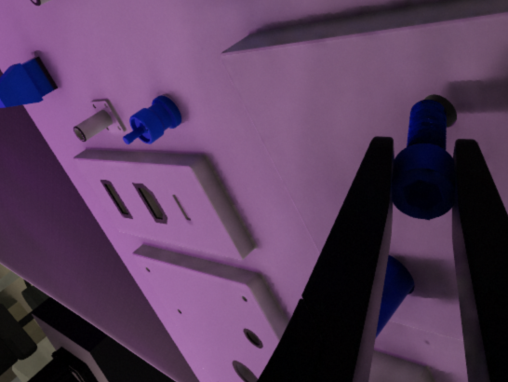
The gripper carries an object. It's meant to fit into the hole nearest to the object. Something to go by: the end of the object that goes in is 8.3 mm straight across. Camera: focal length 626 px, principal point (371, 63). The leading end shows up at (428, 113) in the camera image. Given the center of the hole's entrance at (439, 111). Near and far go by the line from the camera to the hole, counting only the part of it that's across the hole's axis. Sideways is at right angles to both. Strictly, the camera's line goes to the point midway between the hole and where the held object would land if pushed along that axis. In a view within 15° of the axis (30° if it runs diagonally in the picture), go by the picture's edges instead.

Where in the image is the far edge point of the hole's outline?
(430, 120)
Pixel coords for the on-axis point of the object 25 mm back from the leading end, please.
(421, 185)
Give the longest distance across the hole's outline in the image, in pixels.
38 px
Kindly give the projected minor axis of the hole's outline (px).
26 px
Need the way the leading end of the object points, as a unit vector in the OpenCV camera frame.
[0.13, -0.49, 0.86]
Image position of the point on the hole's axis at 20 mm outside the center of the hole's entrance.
(394, 160)
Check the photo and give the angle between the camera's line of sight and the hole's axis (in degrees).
46 degrees
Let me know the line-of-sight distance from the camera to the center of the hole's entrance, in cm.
15.1 cm
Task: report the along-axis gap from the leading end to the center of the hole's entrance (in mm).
5.7 mm
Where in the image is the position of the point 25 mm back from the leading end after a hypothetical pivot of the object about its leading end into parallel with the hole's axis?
(366, 179)
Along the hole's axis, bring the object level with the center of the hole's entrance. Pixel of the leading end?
(440, 100)
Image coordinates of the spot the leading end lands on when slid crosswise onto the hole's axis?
(427, 124)
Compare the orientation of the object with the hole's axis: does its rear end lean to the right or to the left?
right
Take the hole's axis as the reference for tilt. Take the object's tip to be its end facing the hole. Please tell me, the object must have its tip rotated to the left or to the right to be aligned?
To the right.
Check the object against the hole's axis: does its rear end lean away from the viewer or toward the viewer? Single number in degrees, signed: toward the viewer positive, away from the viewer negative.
+19
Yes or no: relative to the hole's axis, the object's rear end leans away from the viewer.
no
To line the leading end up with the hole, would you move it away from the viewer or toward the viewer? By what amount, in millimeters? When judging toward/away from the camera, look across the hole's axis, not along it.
away, 3.0 mm
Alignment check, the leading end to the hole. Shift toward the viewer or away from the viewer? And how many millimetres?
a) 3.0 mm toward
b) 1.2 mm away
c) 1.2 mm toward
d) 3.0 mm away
d
